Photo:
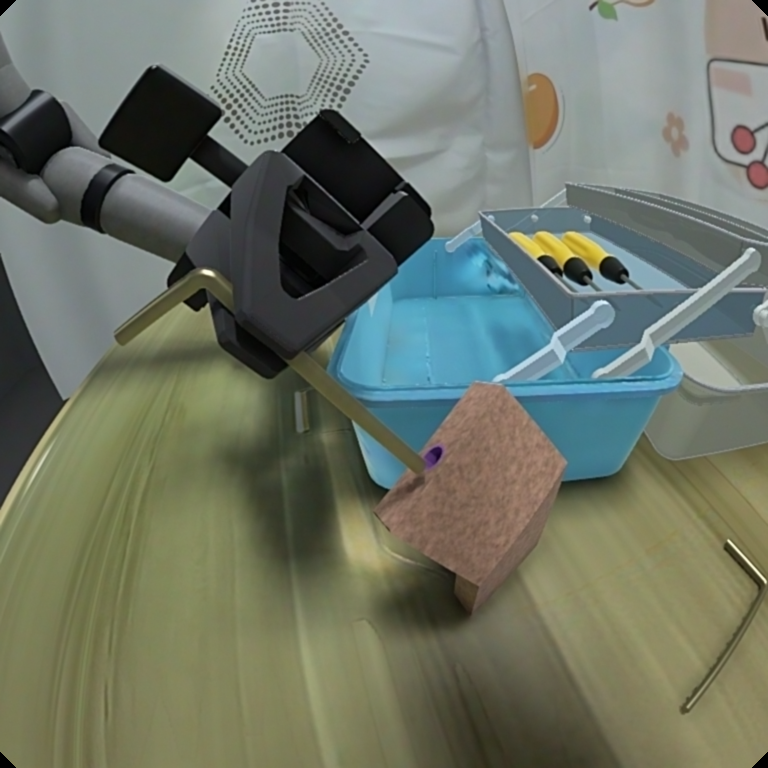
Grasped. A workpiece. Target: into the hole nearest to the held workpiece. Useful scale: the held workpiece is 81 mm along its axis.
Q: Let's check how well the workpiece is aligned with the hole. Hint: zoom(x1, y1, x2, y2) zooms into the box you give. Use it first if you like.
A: zoom(320, 400, 490, 570)
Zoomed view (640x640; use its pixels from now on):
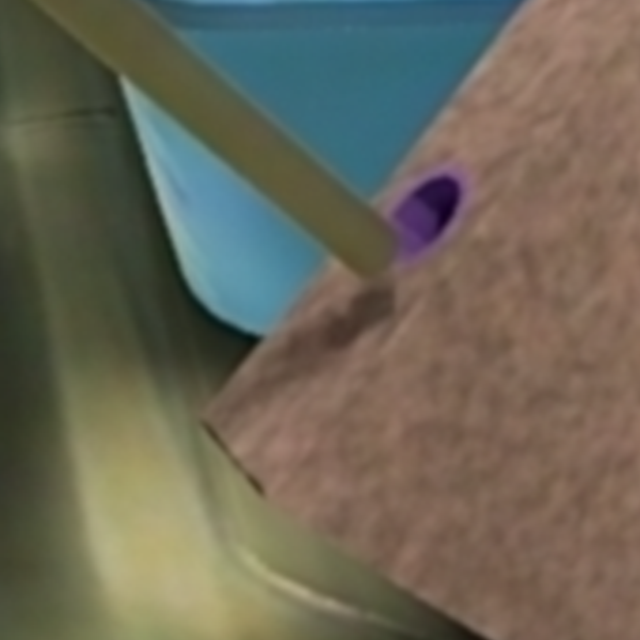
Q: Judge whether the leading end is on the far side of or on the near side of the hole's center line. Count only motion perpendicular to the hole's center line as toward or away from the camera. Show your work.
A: Leading end at (379, 253), hole at (423, 215)
Gap along the axis ≈ 3.6 mm
Pushed straight in, it lands at (412, 281)
Its miss has a component of 34.5 px to the near side
Scale that way ≈ 7.33 px/mm
Offset = 34.5 / 7.33 = 4.7 mm
Final answer: near side
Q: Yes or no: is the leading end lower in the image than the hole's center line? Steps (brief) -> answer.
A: Leading end at (379, 253), hole at (423, 215)
Gap along the axis ≈ 3.6 mm
Pushed straight in, it lands at (412, 281)
Its miss has a component of 57.1 px toward the bottom of the picture
Scale that way ≈ 13.76 px/mm
Offset = 57.1 / 13.76 = 4.1 mm
Final answer: yes
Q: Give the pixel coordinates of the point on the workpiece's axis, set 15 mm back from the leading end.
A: (229, 128)
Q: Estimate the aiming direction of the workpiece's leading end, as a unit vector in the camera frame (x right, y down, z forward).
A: [0.69, 0.64, 0.33]
